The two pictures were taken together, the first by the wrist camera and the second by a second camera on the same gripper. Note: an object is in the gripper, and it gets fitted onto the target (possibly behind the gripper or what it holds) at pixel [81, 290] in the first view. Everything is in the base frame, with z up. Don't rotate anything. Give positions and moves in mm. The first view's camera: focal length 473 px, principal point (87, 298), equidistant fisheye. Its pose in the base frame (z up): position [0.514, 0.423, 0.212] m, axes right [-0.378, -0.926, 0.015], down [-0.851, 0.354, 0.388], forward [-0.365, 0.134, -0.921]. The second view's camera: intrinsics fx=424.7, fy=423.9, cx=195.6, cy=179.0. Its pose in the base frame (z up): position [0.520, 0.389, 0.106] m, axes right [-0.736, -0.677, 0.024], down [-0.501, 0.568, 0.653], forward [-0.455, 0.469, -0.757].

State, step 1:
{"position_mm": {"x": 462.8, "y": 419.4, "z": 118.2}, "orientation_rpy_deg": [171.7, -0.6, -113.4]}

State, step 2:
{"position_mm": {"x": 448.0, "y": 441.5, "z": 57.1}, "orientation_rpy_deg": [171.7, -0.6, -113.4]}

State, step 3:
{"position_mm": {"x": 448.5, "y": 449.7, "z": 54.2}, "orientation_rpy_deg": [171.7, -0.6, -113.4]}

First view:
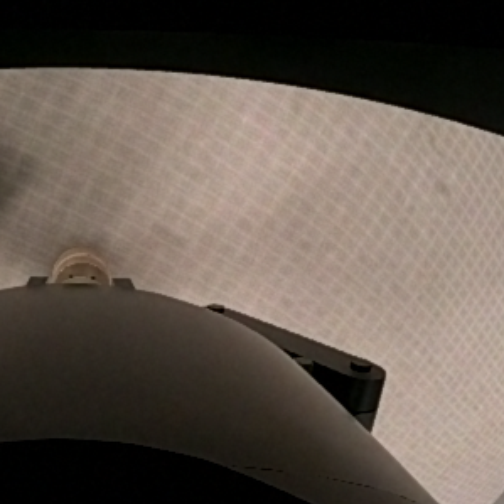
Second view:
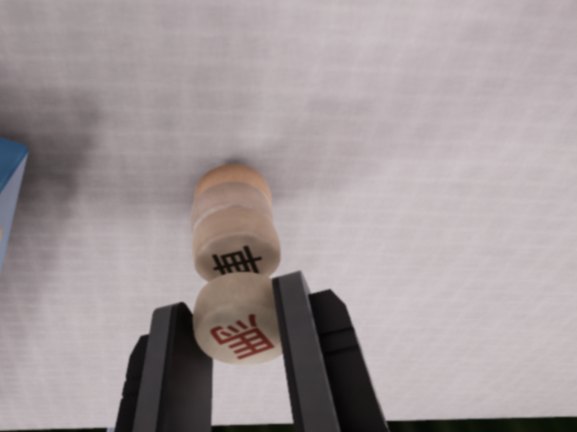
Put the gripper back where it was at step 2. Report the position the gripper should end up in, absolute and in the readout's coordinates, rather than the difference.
{"x": 448.0, "y": 441.5, "z": 57.1}
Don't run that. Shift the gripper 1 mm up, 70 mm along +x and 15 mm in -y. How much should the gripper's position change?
{"x": 70.0, "y": -15.0, "z": 1.0}
